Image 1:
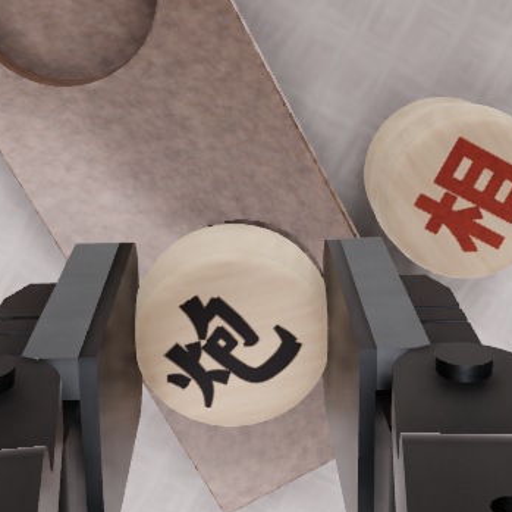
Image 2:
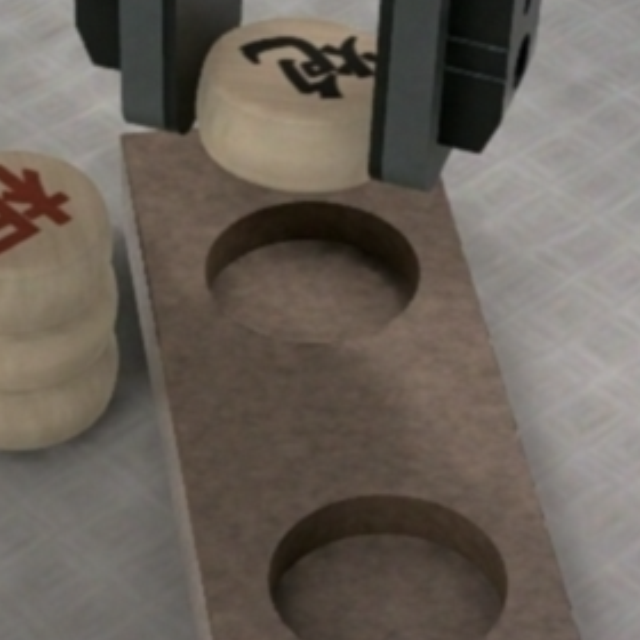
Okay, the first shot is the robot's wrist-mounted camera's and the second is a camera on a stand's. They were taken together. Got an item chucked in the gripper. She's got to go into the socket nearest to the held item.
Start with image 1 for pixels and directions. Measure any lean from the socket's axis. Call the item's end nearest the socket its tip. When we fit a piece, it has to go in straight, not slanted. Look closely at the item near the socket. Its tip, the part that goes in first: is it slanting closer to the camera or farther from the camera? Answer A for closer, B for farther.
A
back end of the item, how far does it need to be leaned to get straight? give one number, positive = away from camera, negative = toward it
-8°
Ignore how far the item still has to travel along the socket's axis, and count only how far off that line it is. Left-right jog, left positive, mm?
-1.1 mm
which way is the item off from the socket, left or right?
left
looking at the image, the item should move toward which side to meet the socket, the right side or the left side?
the right side
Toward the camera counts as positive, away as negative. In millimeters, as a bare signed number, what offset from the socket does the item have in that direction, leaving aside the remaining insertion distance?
10.2
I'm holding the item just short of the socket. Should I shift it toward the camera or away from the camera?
I should shift it away from the camera.
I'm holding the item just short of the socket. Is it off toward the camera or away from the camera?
It's off toward the camera.
